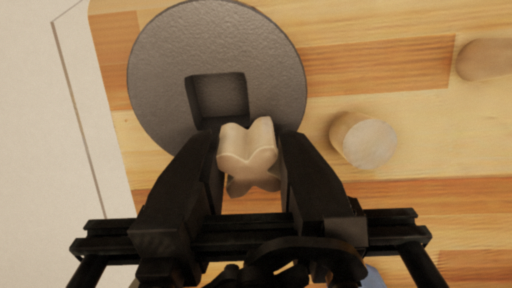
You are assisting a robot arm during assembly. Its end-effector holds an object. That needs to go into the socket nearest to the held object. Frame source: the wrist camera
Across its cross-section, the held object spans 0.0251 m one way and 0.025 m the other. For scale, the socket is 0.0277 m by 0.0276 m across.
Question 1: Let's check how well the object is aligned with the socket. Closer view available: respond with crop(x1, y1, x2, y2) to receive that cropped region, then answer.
crop(140, 10, 360, 230)
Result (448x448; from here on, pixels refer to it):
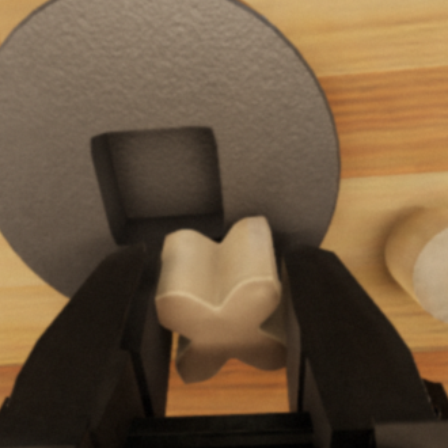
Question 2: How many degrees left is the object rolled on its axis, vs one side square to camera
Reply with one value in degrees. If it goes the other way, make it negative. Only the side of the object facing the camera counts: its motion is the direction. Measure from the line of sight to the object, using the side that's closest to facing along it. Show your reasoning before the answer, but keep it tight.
Across its leading end, its midline runs from (176, 274) to (275, 256)
Square to the camera, that would run from (174, 265) to (276, 266)
So it's rolled about 13° left
Answer: 13
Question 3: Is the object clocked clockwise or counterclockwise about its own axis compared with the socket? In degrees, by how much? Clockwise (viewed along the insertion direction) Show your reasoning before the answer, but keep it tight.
Across its leading end, its midline runs from (176, 274) to (275, 256)
Matched to the socket, that would run from (175, 268) to (276, 262)
So it's rolled about 8° counterclockwise
Answer: 8 degrees counterclockwise
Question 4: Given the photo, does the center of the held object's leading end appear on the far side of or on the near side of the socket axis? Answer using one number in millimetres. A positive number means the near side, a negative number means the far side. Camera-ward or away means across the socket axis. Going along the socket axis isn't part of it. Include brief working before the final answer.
Leading end at (225, 265), socket at (160, 189)
Gap along the axis ≈ 2.1 mm
Pushed straight in, it lands at (225, 261)
Its miss has a component of 61.4 px to the far side
Scale that way ≈ 3.72 px/mm
Offset = 61.4 / 3.72 = 16.5 mm
Answer: -16.5
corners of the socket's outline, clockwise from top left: (85, 133), (215, 123), (226, 238), (113, 246)
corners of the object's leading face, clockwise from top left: (162, 231), (267, 211), (283, 296), (189, 312)
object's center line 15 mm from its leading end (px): (225, 302)
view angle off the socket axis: 24 degrees
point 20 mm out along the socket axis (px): (148, 230)
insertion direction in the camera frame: [-0.02, -0.54, 0.84]
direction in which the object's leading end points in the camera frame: [-0.01, -0.56, 0.83]
